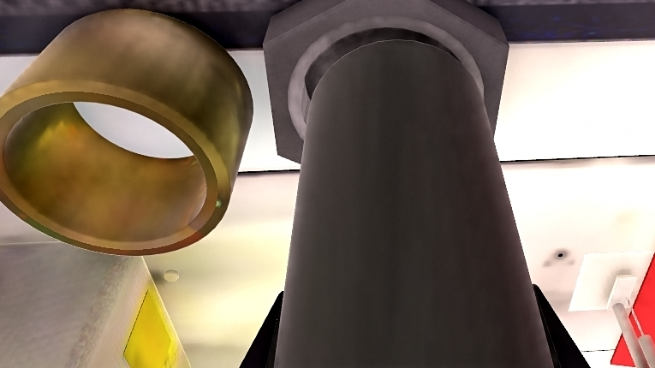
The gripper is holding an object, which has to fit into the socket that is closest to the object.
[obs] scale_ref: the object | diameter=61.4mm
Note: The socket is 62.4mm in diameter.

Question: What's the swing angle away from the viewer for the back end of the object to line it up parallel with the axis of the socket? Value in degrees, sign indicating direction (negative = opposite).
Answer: 4.8

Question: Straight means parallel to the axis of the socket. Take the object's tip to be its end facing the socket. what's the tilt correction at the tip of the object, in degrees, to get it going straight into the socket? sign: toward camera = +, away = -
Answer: +4.8°
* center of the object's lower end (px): (397, 117)
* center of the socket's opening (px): (387, 104)
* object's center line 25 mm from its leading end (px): (399, 159)
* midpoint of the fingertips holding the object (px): (409, 287)
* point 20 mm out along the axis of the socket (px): (388, 139)

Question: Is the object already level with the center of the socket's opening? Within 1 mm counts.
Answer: no
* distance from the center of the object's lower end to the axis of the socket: 3.5 mm
